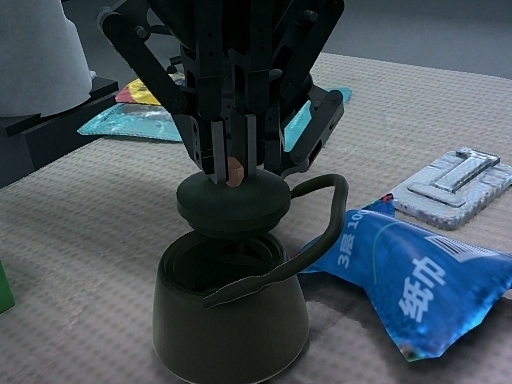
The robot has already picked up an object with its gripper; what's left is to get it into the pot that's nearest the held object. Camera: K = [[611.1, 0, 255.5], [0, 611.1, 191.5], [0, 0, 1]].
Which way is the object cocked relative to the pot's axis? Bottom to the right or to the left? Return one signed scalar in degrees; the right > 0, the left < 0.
-5

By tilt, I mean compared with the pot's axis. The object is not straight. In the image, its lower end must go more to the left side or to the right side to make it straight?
right

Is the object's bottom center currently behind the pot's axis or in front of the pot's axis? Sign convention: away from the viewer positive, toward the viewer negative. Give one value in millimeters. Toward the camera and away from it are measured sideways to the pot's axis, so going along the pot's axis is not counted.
8.3

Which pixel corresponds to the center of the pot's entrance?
(222, 256)

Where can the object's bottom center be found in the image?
(233, 213)

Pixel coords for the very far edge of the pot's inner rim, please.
(219, 225)

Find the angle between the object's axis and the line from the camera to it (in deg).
59

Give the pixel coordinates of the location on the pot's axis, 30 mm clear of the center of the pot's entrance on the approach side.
(216, 213)

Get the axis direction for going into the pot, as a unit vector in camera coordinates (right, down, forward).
[0.08, 0.86, 0.50]

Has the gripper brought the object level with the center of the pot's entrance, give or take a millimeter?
No

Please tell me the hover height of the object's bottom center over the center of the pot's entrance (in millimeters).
23.6

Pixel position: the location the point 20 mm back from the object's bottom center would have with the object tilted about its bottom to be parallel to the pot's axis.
(230, 183)

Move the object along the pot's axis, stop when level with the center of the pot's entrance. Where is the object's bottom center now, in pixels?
(237, 246)
